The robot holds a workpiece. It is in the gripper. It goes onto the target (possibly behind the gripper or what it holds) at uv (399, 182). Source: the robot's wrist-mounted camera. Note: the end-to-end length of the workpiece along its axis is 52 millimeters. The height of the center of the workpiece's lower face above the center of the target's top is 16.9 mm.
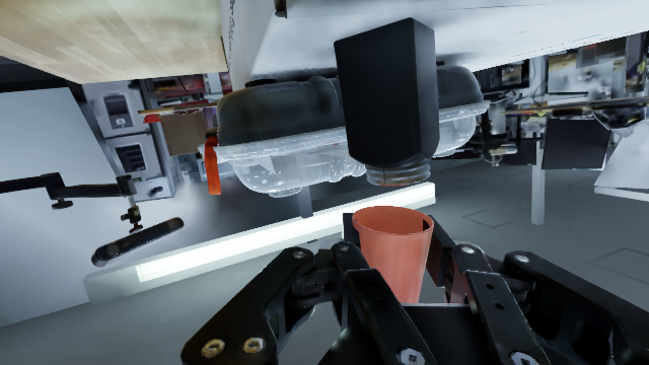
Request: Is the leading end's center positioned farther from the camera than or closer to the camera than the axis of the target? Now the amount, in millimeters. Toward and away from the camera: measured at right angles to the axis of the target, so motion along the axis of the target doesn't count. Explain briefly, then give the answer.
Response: Leading end at (392, 217), target at (399, 182)
Gap along the axis ≈ 16.9 mm
Pushed straight on, it lands at (388, 185)
Its miss has a component of 1.5 px closer to the camera
Scale that way ≈ 0.5 px/mm
Offset = 1.5 / 0.5 = 3.0 mm
Answer: closer, 3.0 mm

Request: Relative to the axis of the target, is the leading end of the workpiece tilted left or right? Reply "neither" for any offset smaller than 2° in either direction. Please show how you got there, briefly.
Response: Leading end at (392, 217)
30 mm back along its center line: (389, 270)
If it were straight, that would be at (397, 270)
The difference has a component of 8.0 px left
At about 1.93 px/mm, that's 8.0 / 1.93 = 4.1 mm
Its tail end leans asin(4.1 / 30) = 8° that way, so its leading end points right
Answer: right

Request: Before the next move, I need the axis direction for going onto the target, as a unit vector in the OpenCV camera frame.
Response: [-0.14, -0.97, -0.22]

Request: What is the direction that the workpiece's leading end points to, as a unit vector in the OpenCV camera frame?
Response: [0.00, -0.97, -0.23]

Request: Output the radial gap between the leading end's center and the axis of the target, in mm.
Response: 5.7 mm
